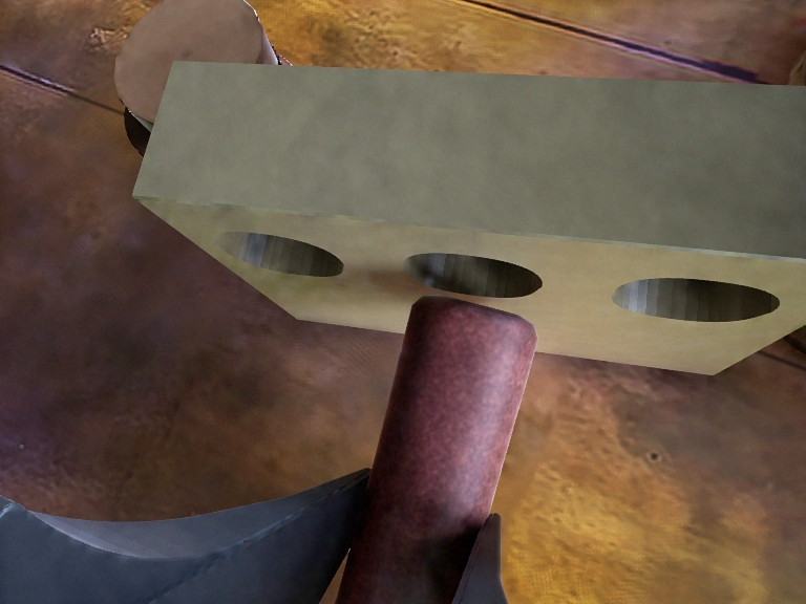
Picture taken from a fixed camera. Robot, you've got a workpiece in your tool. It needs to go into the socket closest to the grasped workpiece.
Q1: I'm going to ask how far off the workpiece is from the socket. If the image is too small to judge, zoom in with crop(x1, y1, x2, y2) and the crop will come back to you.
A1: crop(230, 104, 730, 604)
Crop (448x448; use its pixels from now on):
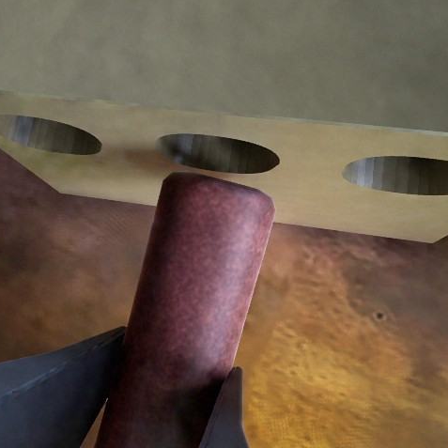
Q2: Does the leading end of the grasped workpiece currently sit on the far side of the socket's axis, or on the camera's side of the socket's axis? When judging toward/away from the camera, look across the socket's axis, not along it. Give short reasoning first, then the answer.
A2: Leading end at x=222, y=180, socket at x=216, y=155
Gap along the axis ≈ 5.9 mm
Pushed straight in, it lands at x=225, y=160
Its miss has a component of 3.3 px away from the camera
Scale that way ≈ 1.06 px/mm
Offset = 3.3 / 1.06 = 3.1 mm
So: Far side
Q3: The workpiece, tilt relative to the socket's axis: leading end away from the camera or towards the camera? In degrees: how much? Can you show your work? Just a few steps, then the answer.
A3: If it were straight, the workpiece would be seen about 75° from end-on
It's seen about 89° from end-on
Its tail end leans 89 - 75 = 14° away from the camera, so its leading end points towards the camera
So: 14° towards
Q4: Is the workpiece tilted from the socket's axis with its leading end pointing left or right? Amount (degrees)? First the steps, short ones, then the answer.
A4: Leading end at x=222, y=180
50 mm back along its center line: x=177, y=351
If it were straight, that would be at x=195, y=364
The difference has a component of 19.7 px left
At about 3.72 px/mm, that's 19.7 / 3.72 = 5.3 mm
Its tail end leans asin(5.3 / 50) = 6° that way, so its leading end points right
So: 6° right
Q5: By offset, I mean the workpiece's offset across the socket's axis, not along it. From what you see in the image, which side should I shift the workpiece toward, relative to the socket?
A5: The left
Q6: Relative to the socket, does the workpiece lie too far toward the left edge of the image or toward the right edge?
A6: It lies too far toward the right edge.
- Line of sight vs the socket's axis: 72°
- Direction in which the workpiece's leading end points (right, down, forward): [0.25, -0.97, -0.01]
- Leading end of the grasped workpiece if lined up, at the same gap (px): x=213, y=175
